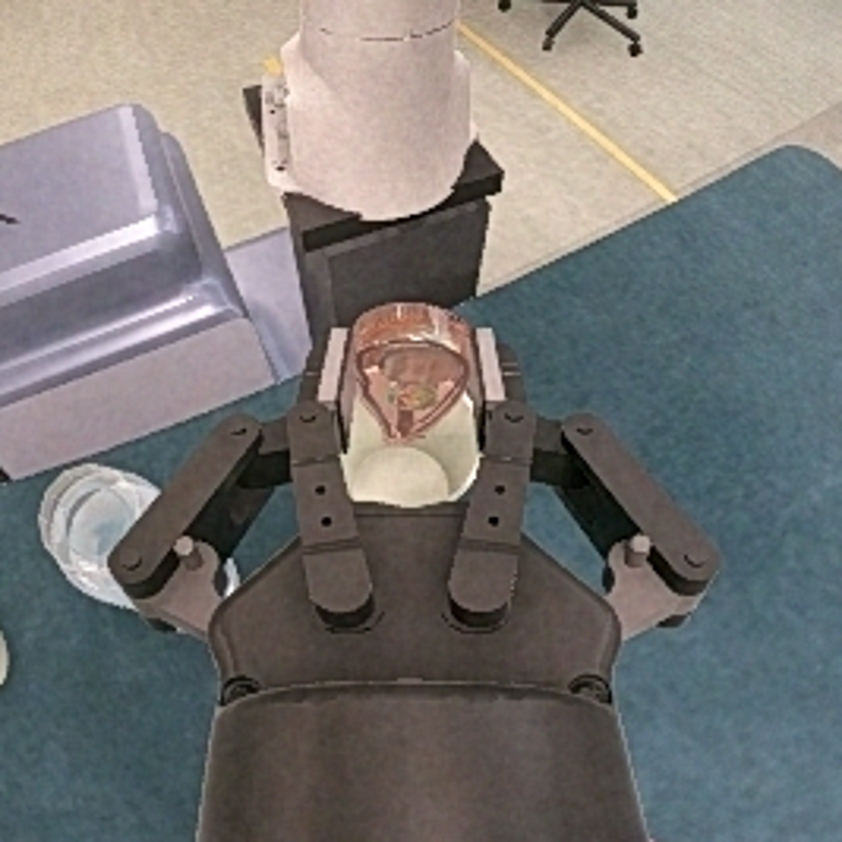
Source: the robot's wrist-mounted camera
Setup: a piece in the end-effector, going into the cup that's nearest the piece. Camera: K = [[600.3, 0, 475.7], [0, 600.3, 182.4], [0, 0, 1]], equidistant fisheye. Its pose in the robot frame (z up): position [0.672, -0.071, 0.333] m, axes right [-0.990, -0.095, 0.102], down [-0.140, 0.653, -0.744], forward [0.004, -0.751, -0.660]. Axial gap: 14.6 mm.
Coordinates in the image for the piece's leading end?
(396, 434)
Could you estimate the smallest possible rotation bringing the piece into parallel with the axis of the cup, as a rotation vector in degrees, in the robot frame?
[0, 3, 0]
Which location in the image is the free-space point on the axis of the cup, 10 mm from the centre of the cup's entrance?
(398, 427)
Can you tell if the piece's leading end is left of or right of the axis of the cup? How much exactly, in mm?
left, 1.0 mm
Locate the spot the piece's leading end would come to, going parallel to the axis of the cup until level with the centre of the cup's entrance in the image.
(396, 447)
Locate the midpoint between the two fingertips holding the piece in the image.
(412, 361)
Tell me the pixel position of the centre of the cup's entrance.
(398, 436)
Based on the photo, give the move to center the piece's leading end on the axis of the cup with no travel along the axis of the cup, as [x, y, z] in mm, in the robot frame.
[-0.1, -5.4, 0.0]
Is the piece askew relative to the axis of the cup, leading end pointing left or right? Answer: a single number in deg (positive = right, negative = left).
-3
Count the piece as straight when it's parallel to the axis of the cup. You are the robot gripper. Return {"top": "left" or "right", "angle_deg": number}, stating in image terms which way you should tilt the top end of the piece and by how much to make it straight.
{"top": "left", "angle_deg": 3}
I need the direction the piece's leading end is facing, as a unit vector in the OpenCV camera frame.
[-0.16, 0.73, 0.66]
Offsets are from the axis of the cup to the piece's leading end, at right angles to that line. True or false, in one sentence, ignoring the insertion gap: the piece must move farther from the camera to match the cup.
True, it must move farther from the camera.
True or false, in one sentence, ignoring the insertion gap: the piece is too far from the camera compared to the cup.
False, it is not too far from the camera.
